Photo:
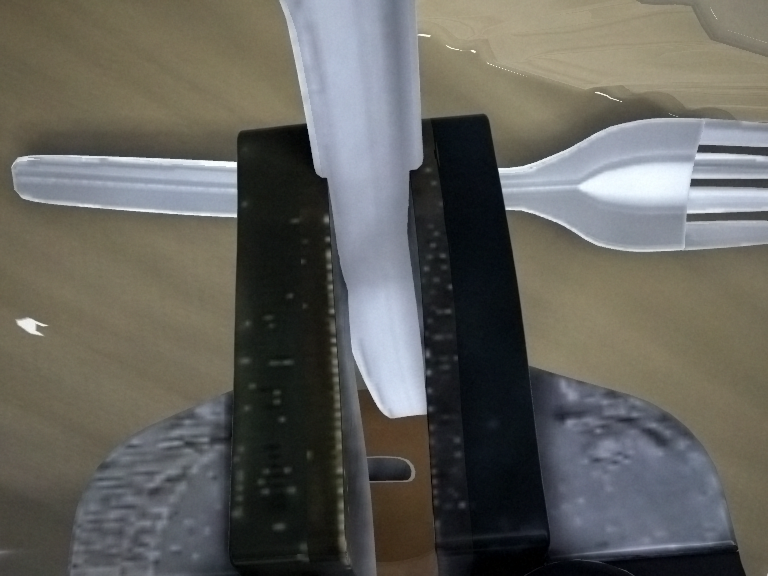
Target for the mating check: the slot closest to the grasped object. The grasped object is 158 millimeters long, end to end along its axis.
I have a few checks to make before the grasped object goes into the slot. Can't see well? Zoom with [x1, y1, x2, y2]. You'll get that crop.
[220, 210, 560, 550]
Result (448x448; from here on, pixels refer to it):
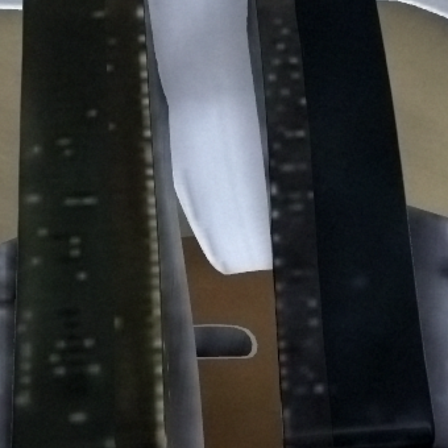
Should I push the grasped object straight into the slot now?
Not yet. Tilt the grasped object's tail end 8.5 deg right and 19.7 deg farther from the camera, pivoting on its leading end. Move the grasped object 3.3 mm left and 0.8 mm farther from the camera. Then guide it straight in.
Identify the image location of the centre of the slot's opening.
(208, 341)
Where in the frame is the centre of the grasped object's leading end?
(251, 265)
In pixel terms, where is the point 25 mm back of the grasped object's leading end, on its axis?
(232, 189)
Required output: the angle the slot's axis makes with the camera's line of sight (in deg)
31.7
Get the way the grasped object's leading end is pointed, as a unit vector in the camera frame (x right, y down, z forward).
[0.10, 0.43, 0.90]
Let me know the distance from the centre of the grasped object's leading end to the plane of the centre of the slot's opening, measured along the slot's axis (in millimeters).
19.6
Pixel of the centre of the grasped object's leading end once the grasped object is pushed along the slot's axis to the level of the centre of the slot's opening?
(231, 352)
